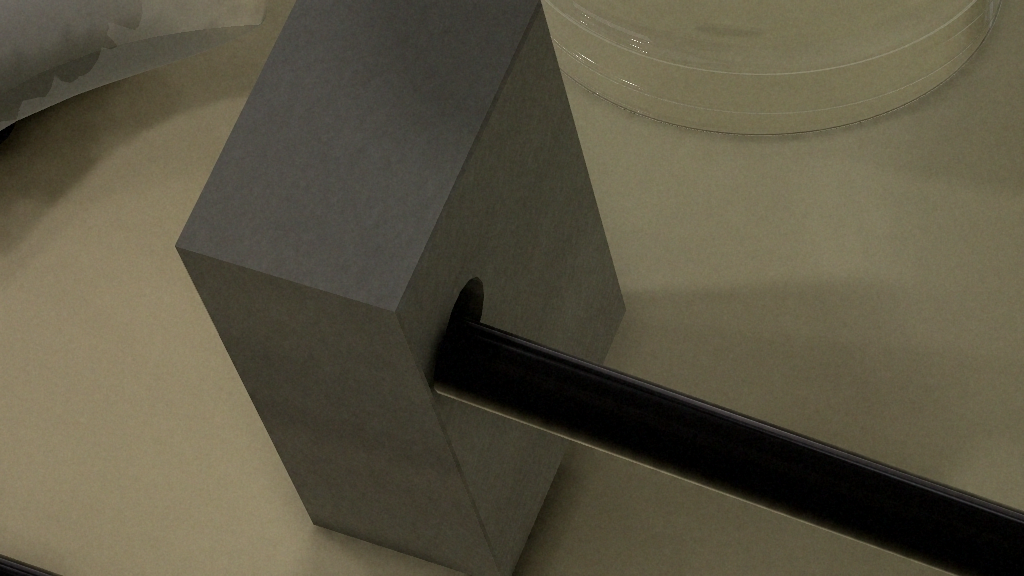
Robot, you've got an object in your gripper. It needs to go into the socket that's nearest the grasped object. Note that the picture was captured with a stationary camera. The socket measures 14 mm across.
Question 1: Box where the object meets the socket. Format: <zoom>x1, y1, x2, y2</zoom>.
<zoom>270, 136, 710, 576</zoom>
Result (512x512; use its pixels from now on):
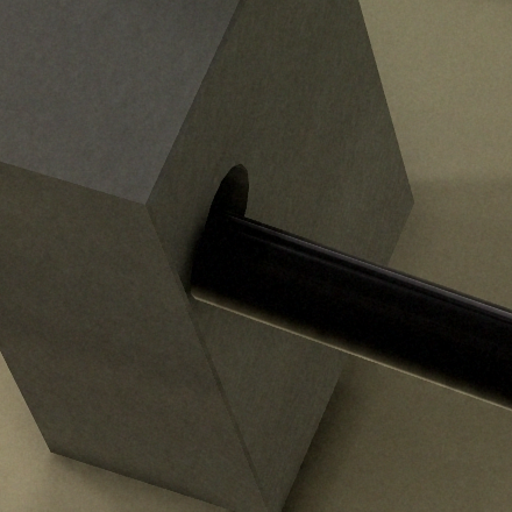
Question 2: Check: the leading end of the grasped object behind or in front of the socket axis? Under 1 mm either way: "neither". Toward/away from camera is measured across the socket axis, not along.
in front
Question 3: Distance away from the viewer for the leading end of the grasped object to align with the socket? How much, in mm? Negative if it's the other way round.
4.2
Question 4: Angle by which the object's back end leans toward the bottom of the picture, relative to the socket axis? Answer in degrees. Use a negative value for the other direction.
2.4
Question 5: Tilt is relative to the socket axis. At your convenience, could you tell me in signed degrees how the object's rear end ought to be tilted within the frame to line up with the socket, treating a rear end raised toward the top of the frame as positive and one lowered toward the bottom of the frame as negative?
+2.4°
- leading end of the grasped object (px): [210, 254]
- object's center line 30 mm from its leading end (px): [433, 332]
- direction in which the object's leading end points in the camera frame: [-0.91, -0.31, 0.29]
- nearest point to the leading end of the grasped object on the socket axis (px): [232, 219]
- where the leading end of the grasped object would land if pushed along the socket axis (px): [204, 252]
